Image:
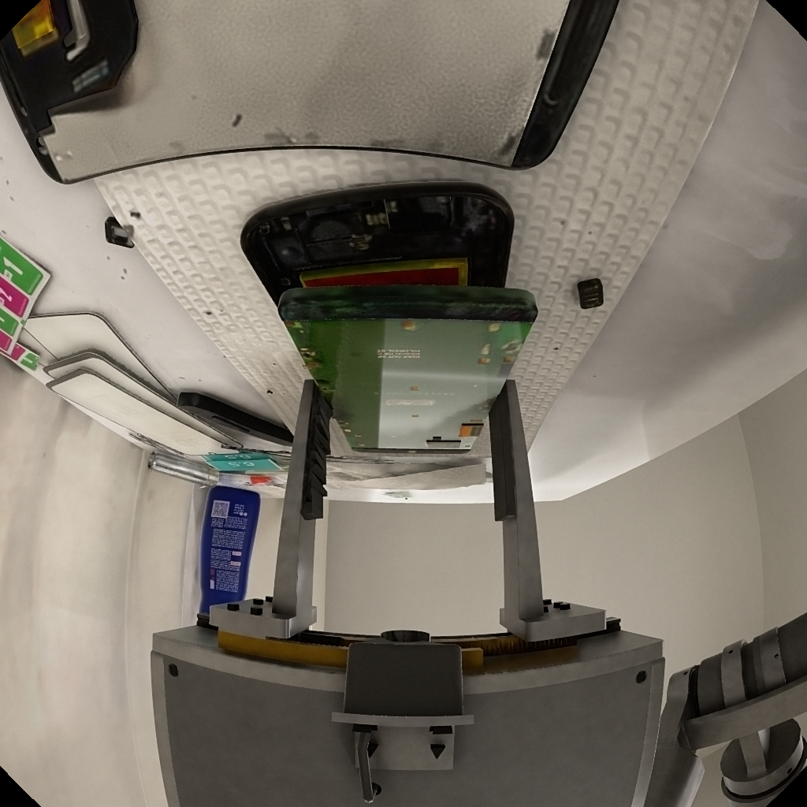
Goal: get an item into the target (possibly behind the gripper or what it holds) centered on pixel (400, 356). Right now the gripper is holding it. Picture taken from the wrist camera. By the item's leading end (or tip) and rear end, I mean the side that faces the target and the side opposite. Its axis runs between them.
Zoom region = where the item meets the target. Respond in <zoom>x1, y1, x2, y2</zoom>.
<zoom>130, 100, 590, 560</zoom>
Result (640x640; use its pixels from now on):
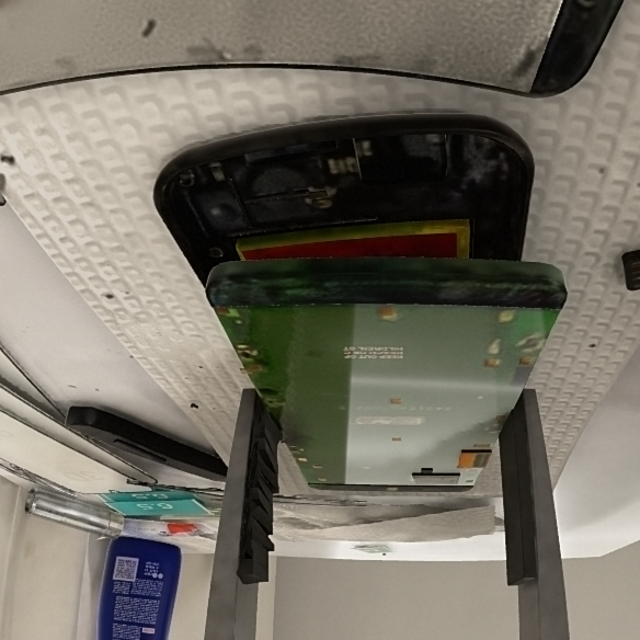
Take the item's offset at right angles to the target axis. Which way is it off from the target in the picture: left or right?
Right
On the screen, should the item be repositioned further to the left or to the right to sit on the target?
It should be repositioned further to the left.
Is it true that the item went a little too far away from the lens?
Yes
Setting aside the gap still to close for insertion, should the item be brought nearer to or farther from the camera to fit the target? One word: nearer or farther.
nearer
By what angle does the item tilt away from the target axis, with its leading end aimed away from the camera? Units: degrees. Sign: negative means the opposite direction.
-1
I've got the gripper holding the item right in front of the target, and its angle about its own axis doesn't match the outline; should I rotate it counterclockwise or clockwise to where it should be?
Rotate it 5° counterclockwise.
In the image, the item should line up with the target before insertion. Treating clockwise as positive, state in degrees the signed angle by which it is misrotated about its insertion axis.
+5°
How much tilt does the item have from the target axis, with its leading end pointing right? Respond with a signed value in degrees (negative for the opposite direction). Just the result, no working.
+1
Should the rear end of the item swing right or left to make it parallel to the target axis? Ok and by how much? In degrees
1° right
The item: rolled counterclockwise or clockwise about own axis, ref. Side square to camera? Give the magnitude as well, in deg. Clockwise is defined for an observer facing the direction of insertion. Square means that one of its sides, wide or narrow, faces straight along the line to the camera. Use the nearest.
1° counterclockwise
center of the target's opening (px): (375, 356)
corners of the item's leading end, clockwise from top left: (201, 262), (571, 263), (470, 482), (311, 480)
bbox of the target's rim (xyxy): [138, 129, 533, 450]
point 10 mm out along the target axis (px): (374, 389)
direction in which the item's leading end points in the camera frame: [0.02, -0.92, 0.38]
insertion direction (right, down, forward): [0.01, -0.92, 0.40]
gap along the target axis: 12.1 mm
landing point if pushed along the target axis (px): (389, 377)
